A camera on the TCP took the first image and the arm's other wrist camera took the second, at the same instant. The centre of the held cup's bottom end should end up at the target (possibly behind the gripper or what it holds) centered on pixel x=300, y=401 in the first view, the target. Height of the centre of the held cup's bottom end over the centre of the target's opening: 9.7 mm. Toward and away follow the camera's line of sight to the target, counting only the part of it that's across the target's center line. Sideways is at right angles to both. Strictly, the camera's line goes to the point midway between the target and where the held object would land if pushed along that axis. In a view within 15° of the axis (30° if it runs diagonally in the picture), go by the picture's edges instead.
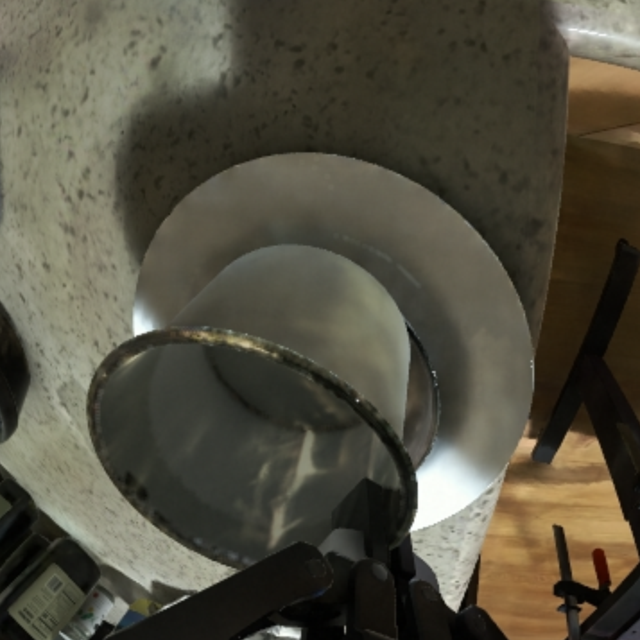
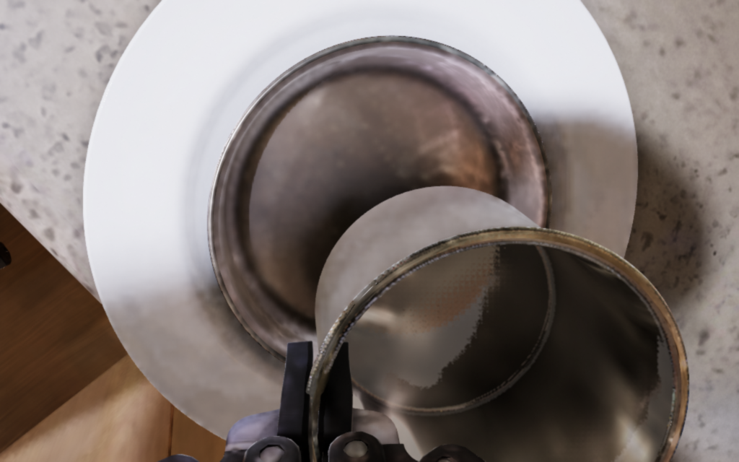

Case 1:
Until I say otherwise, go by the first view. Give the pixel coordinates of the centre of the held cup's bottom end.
[300, 347]
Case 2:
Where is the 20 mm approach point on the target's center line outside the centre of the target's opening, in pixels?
[283, 423]
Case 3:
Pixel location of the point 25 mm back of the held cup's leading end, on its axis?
[284, 381]
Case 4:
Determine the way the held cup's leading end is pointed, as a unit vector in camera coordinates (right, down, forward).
[0.12, -0.48, 0.87]
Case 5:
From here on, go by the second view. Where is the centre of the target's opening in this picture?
[392, 223]
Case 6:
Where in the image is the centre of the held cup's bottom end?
[437, 305]
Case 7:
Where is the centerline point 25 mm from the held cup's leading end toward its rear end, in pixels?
[452, 332]
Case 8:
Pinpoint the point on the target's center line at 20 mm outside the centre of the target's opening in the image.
[409, 237]
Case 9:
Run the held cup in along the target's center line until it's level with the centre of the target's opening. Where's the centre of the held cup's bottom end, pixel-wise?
[428, 296]
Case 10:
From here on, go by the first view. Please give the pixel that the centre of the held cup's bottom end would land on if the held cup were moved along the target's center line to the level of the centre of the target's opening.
[308, 339]
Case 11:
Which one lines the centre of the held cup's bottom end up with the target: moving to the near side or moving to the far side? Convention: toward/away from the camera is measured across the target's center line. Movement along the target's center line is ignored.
Far side
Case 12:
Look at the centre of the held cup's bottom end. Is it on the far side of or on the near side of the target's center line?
Near side
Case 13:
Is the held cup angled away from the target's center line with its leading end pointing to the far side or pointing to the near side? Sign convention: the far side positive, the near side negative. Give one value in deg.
0
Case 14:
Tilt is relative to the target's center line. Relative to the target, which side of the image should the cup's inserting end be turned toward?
Right
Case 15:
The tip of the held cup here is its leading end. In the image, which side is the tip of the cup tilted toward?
Left
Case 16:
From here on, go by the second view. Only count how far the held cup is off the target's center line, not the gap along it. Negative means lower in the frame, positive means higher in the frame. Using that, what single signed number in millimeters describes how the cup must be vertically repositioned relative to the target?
+30.4 mm
